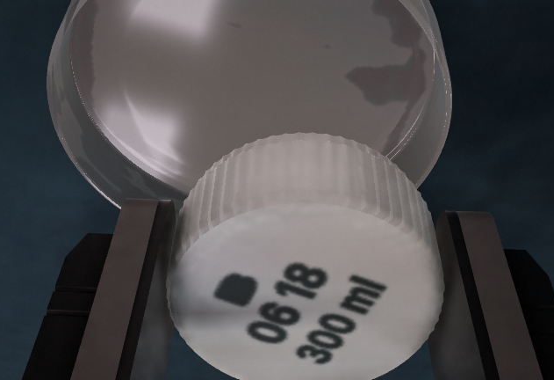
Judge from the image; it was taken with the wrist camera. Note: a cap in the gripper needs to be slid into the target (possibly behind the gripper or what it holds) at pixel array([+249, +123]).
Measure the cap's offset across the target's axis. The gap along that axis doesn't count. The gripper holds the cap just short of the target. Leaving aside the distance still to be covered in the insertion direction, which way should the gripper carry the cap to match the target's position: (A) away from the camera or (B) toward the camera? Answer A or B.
B
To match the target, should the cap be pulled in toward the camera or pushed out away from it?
Pulled in
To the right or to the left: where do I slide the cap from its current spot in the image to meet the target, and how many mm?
To the left, 9 mm
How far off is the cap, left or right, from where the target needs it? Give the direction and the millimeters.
9 mm right
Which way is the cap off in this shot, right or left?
It's off to the right.
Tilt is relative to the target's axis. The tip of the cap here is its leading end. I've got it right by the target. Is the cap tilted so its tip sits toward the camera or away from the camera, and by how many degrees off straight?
Tip away from the camera, 7°
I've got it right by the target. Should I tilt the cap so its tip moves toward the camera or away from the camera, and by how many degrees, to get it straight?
Tip toward the camera, 7°
